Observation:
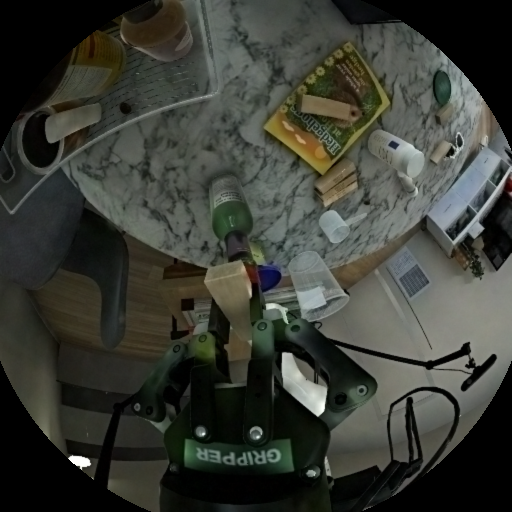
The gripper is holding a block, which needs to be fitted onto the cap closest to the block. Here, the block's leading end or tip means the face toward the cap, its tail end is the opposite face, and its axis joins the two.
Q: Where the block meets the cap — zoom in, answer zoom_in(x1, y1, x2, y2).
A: zoom_in(180, 240, 280, 340)
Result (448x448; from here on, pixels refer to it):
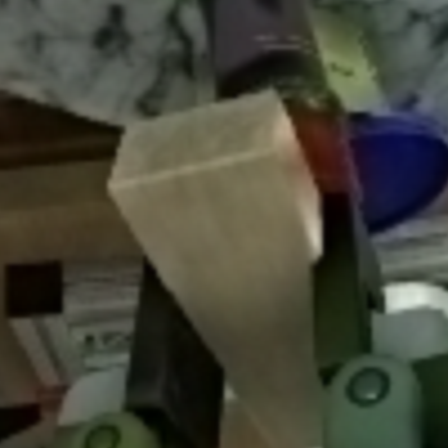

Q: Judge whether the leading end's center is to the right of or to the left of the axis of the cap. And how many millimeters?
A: Left, 7.3 mm

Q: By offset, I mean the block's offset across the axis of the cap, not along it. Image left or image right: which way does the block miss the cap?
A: Image left

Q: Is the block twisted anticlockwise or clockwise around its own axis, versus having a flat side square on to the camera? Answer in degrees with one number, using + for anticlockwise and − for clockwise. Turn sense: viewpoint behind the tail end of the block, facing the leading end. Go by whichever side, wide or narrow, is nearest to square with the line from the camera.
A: +19

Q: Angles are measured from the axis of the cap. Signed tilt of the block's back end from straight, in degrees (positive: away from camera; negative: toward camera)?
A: -17°

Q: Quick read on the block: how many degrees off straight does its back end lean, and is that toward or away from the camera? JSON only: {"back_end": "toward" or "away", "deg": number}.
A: {"back_end": "toward", "deg": 17}

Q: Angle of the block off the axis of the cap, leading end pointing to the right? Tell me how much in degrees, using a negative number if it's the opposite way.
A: +9

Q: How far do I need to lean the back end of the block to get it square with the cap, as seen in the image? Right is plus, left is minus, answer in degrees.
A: 9°
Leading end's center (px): (275, 267)
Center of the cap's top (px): (303, 213)
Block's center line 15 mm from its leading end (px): (274, 332)
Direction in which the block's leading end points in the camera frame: [-0.04, -0.55, 0.83]
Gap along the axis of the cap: 12.5 mm
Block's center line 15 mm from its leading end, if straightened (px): (292, 343)
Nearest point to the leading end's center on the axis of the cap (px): (318, 270)
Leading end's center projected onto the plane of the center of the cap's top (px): (263, 209)
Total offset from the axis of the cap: 8.7 mm
